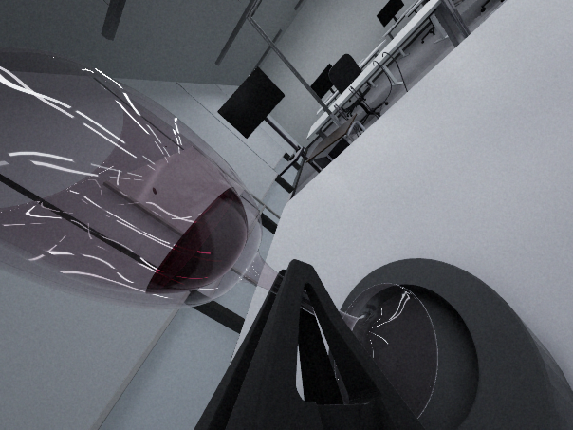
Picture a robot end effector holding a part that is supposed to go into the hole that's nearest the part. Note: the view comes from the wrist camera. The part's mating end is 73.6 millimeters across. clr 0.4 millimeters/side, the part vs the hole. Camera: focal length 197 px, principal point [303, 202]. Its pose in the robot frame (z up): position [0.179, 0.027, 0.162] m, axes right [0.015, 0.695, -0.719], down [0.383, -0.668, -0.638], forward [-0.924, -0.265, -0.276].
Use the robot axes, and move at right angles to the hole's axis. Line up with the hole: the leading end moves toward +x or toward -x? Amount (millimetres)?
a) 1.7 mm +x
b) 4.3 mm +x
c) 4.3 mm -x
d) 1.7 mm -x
a

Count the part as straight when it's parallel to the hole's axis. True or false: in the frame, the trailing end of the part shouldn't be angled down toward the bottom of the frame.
True

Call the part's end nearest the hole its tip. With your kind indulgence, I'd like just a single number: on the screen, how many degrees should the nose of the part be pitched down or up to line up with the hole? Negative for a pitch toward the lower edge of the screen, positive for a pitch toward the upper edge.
-4°

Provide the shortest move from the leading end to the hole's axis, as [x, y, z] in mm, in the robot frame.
[1.7, 9.8, 0.0]

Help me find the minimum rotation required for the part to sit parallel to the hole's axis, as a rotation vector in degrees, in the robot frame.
[-7, 3, 0]

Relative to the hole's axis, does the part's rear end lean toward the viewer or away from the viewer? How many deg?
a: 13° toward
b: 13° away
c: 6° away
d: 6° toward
c

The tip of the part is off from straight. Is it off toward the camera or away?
toward

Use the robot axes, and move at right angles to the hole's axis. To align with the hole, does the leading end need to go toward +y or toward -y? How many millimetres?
+y, 9.8 mm

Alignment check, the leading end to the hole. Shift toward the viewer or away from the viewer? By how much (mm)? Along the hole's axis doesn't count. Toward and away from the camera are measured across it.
toward, 7.0 mm

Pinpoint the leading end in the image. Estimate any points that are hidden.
[378, 343]

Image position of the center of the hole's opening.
[399, 344]

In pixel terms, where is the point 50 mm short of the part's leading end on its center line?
[312, 304]

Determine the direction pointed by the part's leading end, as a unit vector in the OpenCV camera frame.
[0.80, 0.57, 0.20]

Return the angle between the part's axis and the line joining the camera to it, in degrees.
45°

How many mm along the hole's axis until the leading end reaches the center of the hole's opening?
7.4 mm

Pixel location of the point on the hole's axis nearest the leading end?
[392, 338]

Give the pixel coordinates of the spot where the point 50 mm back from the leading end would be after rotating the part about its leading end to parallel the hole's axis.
[320, 301]

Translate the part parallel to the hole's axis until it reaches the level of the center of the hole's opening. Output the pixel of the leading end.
[385, 348]

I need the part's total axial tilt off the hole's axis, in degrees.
7°
